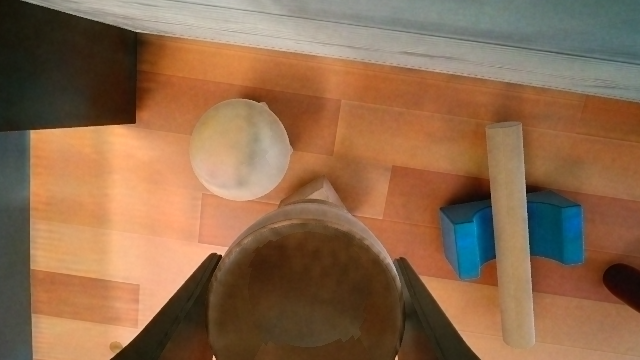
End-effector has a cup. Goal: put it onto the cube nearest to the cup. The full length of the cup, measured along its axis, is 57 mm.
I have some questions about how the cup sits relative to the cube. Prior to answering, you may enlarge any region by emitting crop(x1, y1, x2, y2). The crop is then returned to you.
crop(130, 30, 460, 360)
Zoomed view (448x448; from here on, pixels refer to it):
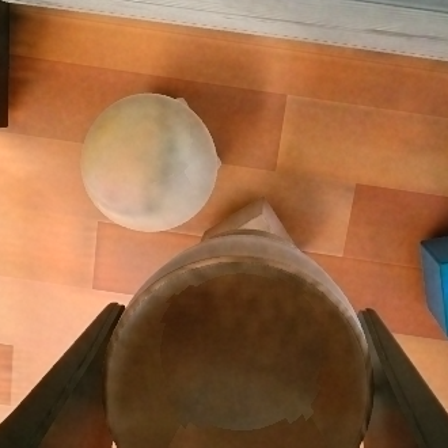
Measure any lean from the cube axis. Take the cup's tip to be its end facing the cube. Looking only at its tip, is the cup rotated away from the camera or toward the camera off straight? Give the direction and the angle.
Away from the camera, 8.1°
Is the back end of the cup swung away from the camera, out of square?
No
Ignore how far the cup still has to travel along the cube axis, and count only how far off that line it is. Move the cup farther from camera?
Yes
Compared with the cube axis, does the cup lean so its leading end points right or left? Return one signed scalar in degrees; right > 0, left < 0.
-0.5
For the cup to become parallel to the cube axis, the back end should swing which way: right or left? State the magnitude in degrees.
0.5 deg left
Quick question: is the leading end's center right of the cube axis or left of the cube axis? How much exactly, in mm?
0 mm
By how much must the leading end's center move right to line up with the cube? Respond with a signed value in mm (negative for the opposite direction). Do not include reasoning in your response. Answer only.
0
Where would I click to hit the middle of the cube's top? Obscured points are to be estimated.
[249, 269]
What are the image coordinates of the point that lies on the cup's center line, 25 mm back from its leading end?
[243, 331]
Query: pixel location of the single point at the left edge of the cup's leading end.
[171, 293]
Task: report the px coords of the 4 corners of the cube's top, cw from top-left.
[192, 254], [262, 213], [305, 283], [237, 321]
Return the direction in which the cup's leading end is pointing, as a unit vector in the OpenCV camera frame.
[0.00, -0.09, 1.00]
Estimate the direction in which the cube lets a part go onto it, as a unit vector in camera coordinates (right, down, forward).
[0.03, -0.22, 0.97]
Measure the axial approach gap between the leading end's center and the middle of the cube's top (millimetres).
42
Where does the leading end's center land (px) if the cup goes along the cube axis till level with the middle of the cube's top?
[252, 254]
